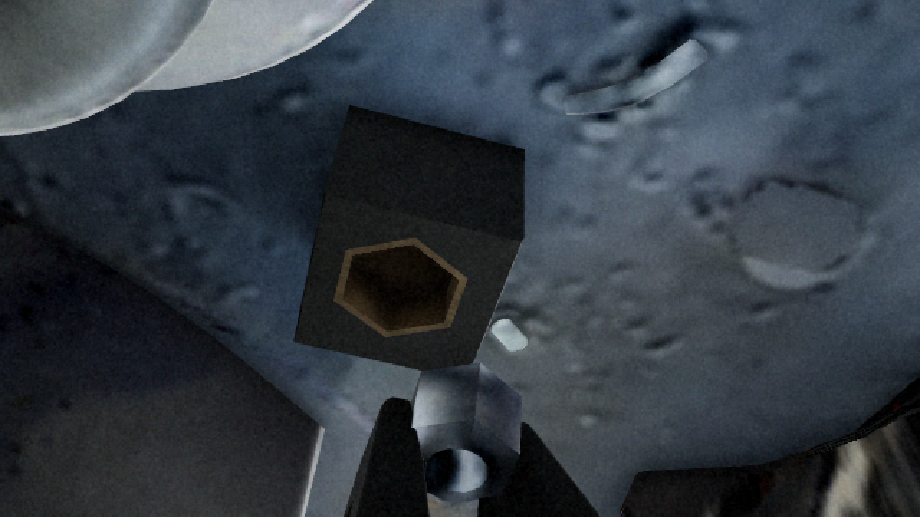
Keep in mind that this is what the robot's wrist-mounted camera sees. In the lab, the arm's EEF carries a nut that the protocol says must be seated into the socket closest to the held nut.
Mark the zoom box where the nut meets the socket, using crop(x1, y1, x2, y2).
crop(190, 107, 600, 517)
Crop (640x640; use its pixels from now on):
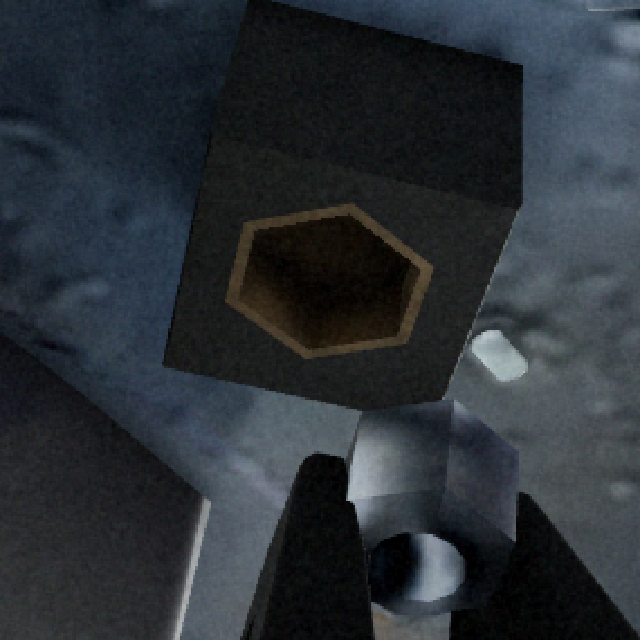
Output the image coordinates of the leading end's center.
[428, 464]
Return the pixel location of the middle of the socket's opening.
[328, 284]
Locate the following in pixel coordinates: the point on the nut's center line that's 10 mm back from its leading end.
[419, 546]
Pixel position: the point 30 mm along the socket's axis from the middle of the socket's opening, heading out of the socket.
[288, 533]
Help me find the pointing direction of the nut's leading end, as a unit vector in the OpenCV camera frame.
[0.08, -0.57, 0.82]
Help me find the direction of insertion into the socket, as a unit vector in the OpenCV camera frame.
[0.06, -0.64, 0.77]
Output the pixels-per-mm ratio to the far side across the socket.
7.7
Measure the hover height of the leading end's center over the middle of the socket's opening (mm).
15.1 mm
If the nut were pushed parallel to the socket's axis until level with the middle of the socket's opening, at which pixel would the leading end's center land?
[436, 348]
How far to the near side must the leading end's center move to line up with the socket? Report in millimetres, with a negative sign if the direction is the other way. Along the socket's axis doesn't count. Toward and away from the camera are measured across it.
7.0
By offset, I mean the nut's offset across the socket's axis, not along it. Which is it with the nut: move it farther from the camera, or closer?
Move it closer to the camera, 7.0 mm.
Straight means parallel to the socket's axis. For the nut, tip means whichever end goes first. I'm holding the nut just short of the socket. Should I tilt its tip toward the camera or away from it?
Toward the camera.
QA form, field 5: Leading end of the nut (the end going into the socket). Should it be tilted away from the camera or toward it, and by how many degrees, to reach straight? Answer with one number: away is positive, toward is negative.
-4.7°
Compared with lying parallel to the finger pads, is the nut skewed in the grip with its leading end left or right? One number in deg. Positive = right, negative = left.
7.2
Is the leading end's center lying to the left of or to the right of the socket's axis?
right
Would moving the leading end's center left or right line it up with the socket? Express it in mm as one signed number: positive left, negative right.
11.2
